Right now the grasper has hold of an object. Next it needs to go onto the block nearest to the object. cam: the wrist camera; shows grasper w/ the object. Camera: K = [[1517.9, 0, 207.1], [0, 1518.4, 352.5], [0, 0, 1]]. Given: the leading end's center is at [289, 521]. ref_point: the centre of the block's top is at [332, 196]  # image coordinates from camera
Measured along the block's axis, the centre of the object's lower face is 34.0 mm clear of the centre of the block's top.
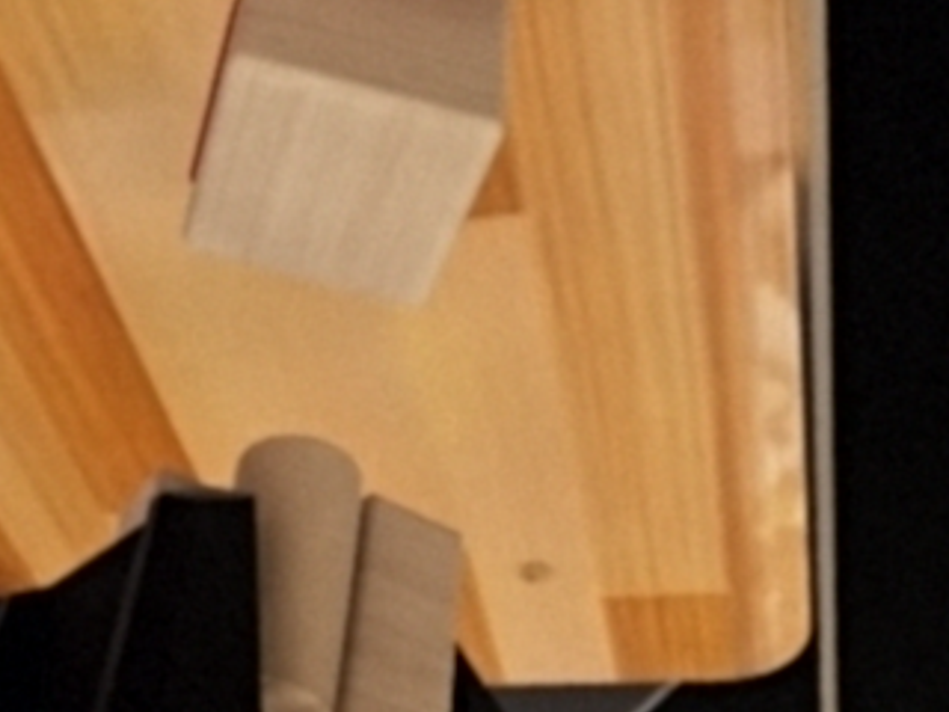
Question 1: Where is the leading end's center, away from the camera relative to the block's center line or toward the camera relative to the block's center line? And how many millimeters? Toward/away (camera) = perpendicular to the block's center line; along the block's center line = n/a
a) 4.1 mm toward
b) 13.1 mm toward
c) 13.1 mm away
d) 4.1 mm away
c
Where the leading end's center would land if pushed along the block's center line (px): [323, 280]
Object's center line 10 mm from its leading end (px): [274, 607]

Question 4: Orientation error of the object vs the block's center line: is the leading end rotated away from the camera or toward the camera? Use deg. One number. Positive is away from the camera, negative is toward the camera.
-1.6

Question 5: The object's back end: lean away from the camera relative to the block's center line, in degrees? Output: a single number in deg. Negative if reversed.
1.6
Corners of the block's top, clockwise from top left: [229, 59], [507, 131], [423, 315], [178, 254]
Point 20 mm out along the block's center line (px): [313, 331]
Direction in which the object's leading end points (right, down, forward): [0.17, -0.75, 0.63]
